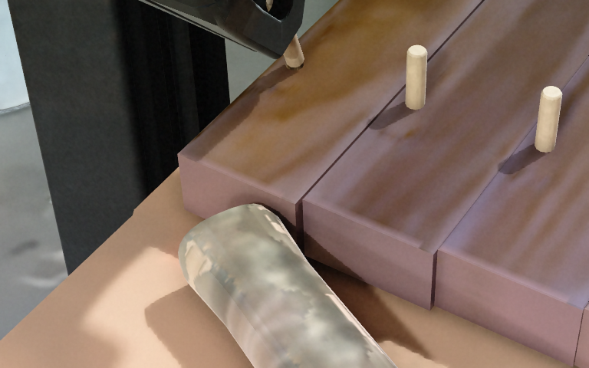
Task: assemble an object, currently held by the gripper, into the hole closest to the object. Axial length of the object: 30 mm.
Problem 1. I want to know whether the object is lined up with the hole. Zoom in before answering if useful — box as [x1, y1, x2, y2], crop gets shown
[250, 0, 350, 100]
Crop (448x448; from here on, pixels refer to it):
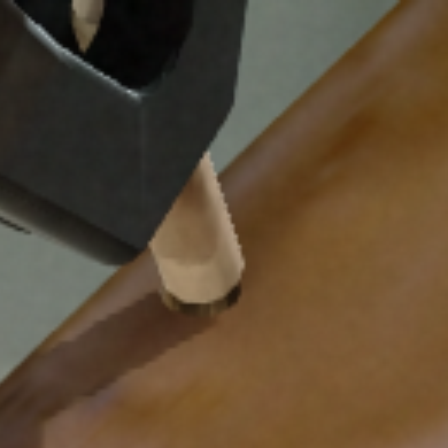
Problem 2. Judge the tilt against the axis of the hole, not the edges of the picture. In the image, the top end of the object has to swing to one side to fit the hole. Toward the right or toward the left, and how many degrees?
Toward the right, 10°
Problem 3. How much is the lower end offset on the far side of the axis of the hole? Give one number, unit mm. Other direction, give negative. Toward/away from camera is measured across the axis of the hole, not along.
-0.4
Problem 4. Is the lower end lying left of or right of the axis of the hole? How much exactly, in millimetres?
right, 0.3 mm
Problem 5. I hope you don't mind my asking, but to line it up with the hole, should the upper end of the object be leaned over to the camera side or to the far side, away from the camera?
Far side
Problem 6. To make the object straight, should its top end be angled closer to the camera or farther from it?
It should be angled farther from the camera.
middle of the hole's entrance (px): x=200, y=291
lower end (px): x=204, y=274
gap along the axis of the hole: 1.7 mm
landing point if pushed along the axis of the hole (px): x=205, y=294
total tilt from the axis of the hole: 19 deg
